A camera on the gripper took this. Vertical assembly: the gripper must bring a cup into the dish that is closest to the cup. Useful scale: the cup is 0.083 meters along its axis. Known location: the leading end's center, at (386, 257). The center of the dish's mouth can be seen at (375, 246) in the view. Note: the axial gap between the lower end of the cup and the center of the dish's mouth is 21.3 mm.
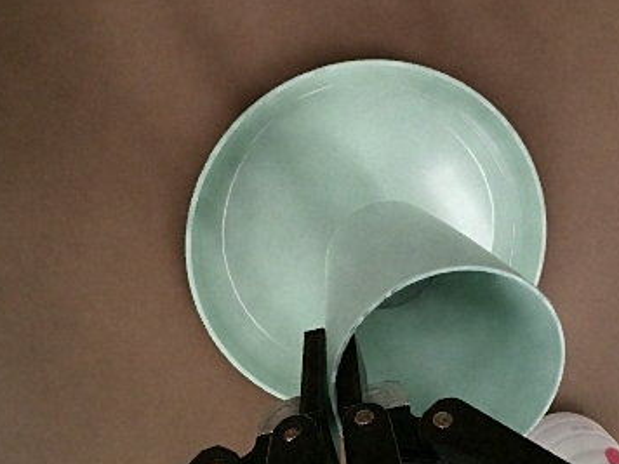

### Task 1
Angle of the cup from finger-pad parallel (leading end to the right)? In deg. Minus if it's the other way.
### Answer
-7
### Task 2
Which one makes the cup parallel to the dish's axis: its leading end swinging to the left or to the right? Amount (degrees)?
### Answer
2 degrees right
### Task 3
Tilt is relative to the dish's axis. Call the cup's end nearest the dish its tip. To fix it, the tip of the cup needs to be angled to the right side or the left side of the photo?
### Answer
It needs to be angled to the right side.
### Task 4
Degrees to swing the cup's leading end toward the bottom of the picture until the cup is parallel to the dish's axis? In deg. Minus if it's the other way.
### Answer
7
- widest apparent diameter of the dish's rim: 357 px
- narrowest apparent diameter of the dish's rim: 337 px
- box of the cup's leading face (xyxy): [325, 199, 444, 312]
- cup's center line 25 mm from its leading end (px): (400, 284)
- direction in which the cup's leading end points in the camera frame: [-0.18, -0.26, 0.95]
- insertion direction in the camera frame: [-0.15, -0.13, 0.98]
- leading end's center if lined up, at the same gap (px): (384, 259)
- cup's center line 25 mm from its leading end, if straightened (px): (399, 276)
